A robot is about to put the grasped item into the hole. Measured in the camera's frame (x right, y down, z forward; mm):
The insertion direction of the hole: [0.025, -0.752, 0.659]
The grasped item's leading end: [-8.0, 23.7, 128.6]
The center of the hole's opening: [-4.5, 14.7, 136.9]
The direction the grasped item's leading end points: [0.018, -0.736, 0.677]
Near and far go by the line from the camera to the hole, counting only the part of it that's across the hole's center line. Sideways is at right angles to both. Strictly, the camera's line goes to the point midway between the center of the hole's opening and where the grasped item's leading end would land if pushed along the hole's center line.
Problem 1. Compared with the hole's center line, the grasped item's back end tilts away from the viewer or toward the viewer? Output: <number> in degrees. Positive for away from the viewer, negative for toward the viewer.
-1.4
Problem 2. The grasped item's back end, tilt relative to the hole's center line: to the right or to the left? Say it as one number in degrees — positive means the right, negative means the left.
0.3
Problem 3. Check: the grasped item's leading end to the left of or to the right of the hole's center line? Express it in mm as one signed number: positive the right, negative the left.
-3.2
